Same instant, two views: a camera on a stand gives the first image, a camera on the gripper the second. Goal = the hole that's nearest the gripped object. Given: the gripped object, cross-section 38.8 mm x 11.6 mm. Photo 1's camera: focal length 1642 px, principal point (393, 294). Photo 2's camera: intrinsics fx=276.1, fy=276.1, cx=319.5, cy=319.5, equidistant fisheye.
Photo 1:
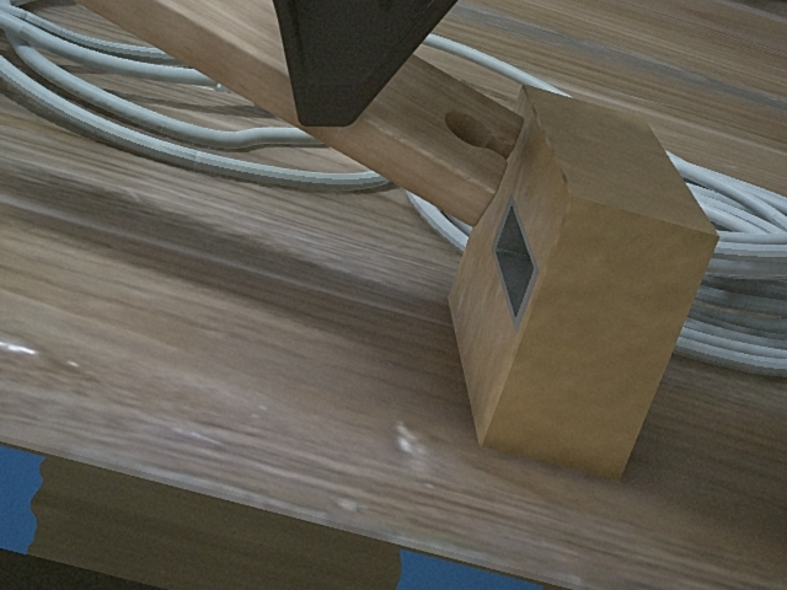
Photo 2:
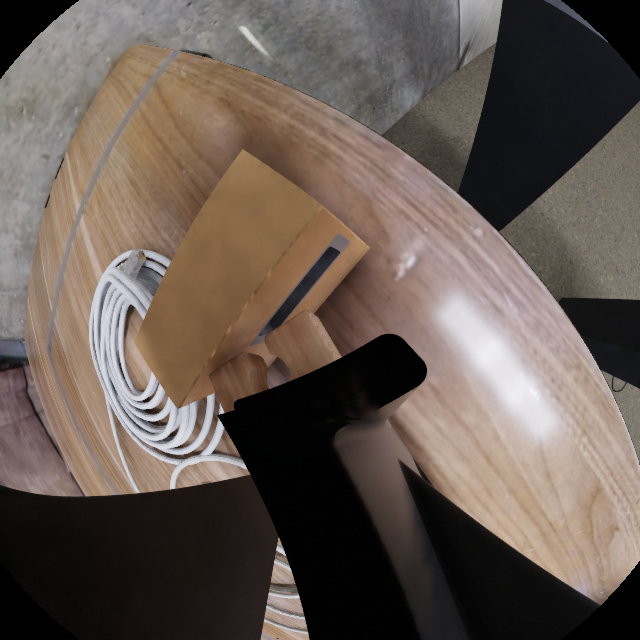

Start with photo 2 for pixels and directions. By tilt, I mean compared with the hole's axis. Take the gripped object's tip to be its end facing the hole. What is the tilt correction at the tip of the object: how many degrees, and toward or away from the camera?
6° toward the camera
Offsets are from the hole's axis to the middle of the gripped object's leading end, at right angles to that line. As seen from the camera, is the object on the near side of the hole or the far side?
near
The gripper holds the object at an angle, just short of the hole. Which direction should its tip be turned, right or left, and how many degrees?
Left, 15 degrees
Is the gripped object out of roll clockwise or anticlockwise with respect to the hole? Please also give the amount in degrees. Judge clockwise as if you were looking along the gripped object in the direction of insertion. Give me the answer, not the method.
Clockwise, 14 degrees
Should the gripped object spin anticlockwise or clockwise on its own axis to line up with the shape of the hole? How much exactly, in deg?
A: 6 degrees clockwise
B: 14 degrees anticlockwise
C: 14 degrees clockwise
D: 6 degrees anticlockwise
B
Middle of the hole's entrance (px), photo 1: (513, 259)
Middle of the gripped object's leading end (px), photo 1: (501, 172)
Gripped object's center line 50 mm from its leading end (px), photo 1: (314, 65)
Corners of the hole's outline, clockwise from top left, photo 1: (511, 204), (534, 268), (515, 319), (495, 250)
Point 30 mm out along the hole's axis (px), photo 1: (388, 225)
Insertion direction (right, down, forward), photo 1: [0.95, 0.25, 0.17]
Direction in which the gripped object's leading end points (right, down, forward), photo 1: [0.87, 0.49, 0.07]
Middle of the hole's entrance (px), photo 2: (299, 293)
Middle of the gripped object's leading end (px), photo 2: (261, 345)
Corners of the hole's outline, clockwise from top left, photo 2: (329, 245), (341, 251), (275, 332), (257, 336)
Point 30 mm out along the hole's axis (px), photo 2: (362, 355)
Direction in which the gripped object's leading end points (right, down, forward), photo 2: [-0.48, -0.81, 0.32]
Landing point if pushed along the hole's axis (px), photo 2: (249, 332)
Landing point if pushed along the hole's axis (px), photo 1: (524, 178)
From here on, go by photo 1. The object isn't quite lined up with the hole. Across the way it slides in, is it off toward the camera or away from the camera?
away
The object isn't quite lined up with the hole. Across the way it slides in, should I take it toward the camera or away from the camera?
toward
